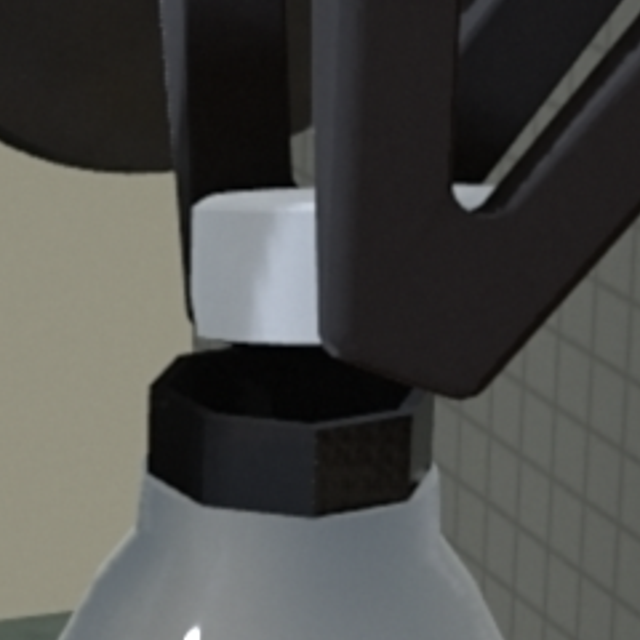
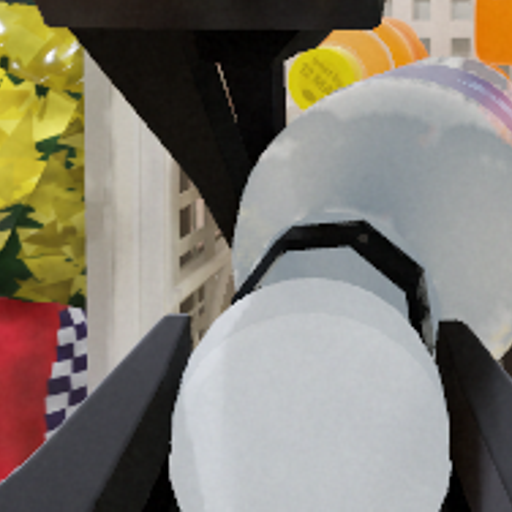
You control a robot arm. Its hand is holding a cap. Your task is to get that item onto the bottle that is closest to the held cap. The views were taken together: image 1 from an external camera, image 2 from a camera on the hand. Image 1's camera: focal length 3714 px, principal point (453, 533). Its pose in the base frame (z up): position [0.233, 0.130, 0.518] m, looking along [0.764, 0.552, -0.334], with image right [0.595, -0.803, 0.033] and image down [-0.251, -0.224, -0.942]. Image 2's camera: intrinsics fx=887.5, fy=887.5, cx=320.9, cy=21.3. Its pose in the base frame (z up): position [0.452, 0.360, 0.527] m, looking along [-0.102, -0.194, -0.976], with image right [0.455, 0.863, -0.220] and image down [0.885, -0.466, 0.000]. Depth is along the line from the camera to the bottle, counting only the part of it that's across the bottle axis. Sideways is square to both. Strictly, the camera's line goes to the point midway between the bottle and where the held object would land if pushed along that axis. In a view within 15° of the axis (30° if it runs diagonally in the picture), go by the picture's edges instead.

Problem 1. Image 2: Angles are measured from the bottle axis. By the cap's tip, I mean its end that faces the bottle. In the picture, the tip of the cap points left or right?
left
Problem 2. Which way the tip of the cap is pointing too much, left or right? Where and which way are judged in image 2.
It points too much to the left.
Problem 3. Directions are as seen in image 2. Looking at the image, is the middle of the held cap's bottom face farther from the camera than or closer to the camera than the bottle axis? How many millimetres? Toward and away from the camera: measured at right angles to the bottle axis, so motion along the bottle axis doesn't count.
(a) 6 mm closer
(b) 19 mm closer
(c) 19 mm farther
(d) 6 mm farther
d
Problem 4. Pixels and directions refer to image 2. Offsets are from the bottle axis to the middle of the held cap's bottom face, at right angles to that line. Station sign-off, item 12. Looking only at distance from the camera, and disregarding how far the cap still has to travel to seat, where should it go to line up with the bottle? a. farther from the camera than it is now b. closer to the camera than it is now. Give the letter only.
b
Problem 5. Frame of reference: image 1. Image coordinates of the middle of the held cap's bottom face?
(366, 328)
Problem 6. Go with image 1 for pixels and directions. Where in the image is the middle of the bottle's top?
(291, 381)
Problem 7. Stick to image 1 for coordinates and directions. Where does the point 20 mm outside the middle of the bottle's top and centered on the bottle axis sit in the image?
(295, 156)
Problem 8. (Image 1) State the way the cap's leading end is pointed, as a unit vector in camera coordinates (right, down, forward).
[0.03, 0.99, 0.13]
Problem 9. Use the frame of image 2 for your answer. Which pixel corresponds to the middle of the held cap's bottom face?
(311, 403)
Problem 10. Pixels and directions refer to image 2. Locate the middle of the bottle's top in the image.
(327, 333)
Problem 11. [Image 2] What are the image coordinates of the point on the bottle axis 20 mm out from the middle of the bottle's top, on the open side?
(283, 403)
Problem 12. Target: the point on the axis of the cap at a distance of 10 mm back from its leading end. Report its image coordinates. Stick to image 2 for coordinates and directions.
(310, 448)
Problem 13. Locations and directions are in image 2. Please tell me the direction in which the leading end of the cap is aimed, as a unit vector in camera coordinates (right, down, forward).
[0.01, -0.04, 1.00]
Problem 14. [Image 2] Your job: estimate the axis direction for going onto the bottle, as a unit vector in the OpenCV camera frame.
[0.22, 0.00, 0.98]
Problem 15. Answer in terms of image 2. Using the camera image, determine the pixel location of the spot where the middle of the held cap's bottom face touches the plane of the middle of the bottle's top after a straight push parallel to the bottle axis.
(320, 388)
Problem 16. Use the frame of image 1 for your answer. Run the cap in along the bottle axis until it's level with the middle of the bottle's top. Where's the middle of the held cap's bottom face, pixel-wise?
(365, 376)
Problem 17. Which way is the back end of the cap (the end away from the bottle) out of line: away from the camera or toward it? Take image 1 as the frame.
Away from the camera
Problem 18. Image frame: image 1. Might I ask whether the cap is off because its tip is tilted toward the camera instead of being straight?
Yes
